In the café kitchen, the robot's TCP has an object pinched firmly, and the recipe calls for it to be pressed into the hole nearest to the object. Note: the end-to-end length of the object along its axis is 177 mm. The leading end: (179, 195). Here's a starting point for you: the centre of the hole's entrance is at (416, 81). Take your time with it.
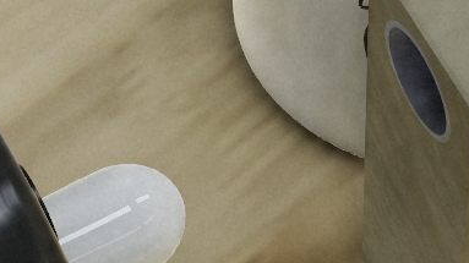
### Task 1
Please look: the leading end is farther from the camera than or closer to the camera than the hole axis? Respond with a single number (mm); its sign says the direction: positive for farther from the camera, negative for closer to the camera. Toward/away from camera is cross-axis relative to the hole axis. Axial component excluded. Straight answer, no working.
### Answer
+2
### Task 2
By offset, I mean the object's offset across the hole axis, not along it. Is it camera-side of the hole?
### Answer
No.
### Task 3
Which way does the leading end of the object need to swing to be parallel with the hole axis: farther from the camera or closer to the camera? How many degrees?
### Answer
Closer, 4 degrees
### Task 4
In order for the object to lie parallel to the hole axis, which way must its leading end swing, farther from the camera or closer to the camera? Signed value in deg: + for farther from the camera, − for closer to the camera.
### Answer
-4
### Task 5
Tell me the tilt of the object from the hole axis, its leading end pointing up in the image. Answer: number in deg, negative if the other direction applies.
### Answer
+1
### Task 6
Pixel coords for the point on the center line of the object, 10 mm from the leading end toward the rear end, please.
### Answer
(102, 231)
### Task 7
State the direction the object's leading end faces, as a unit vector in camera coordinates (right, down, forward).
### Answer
[0.89, -0.39, 0.26]
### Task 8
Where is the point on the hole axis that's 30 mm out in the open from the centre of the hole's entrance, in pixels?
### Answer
(188, 180)
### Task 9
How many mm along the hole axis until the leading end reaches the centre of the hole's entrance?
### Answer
31 mm
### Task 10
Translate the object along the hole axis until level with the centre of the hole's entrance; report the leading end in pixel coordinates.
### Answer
(416, 91)
